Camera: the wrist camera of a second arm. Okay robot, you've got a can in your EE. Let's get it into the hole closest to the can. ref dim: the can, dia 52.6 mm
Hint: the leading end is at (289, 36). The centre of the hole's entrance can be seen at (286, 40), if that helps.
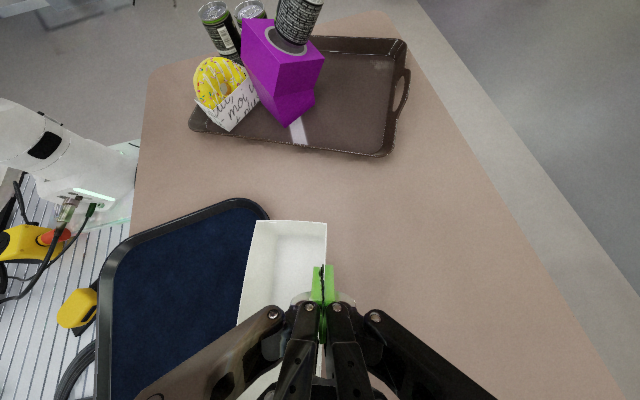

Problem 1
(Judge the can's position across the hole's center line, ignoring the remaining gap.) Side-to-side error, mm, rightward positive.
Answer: 3 mm
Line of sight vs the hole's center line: 64.0 degrees
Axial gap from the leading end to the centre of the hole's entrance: 6 mm
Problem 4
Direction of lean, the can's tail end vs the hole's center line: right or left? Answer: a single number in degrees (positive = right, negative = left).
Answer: +5.0
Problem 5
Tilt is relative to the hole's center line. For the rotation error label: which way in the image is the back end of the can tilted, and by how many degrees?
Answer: Right, 5.0°
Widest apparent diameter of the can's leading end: 33 px
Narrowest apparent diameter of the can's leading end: 17 px
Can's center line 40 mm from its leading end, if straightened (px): (297, 3)
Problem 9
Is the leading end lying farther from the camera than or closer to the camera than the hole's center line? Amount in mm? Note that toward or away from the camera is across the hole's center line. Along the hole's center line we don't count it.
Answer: Can't tell exactly from this view: probably between 0 mm and 12 mm farther. I'd look again from closer, or from another side.
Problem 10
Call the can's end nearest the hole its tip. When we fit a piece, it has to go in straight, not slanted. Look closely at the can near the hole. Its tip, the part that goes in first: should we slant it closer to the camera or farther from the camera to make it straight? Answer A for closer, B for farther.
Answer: A
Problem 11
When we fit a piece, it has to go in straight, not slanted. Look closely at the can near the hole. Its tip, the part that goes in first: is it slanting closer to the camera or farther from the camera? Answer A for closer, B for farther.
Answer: B
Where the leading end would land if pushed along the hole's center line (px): (288, 41)
